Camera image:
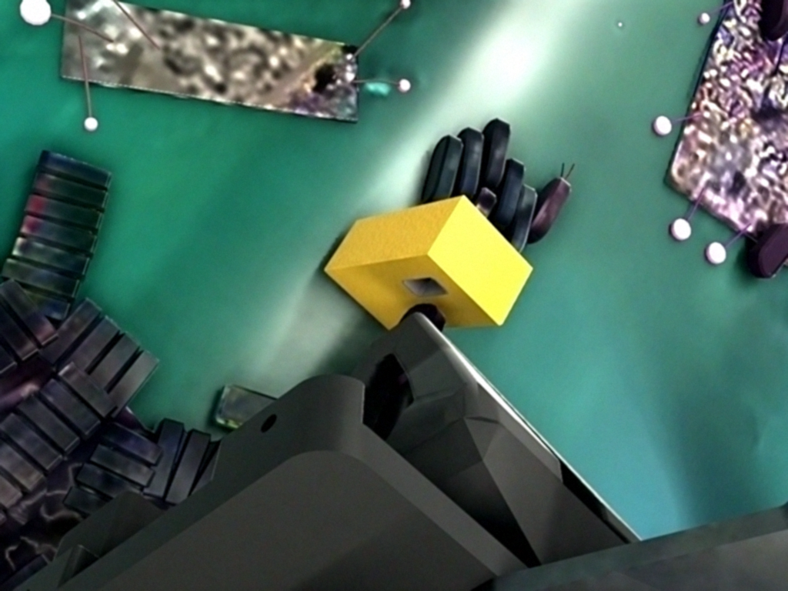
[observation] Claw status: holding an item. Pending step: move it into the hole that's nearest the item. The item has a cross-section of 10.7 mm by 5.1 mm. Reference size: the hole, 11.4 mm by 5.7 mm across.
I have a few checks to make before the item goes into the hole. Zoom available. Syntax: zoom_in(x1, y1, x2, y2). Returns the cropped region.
zoom_in(390, 260, 500, 370)
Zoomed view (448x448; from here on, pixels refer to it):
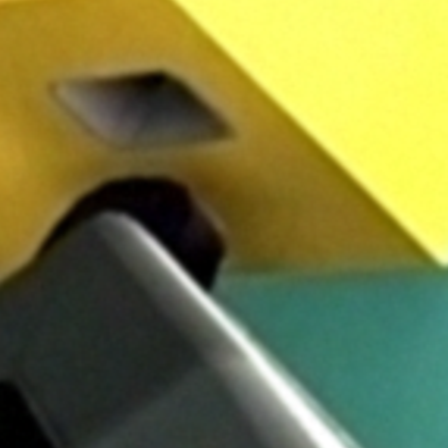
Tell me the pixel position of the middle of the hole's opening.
(141, 110)
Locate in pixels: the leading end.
(174, 194)
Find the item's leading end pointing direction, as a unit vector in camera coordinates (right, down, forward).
[0.53, -0.77, 0.37]
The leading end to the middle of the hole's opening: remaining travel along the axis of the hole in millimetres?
1.1 mm
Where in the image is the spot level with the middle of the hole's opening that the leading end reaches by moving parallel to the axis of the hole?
(183, 179)
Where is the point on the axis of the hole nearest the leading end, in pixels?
(131, 126)
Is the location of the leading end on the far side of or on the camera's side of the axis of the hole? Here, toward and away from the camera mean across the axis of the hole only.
Far side
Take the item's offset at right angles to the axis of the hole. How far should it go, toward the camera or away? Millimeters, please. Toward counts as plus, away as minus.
+4.9 mm
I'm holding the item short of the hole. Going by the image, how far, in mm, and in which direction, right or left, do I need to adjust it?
4.0 mm, left
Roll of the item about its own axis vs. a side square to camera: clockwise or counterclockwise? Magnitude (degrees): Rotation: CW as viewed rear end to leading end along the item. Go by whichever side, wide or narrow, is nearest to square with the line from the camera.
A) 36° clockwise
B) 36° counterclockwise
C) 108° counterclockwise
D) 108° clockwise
A
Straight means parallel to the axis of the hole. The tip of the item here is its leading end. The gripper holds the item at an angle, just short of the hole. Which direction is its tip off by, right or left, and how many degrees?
Right, 3 degrees
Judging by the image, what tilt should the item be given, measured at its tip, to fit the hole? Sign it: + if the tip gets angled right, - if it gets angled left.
-3°
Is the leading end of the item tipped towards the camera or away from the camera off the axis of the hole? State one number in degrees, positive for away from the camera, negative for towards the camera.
-2
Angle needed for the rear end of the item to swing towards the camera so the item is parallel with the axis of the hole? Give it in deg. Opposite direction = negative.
+2
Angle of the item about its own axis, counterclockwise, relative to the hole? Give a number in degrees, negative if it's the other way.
-7
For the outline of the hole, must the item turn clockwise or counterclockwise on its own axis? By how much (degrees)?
Counterclockwise, 7°
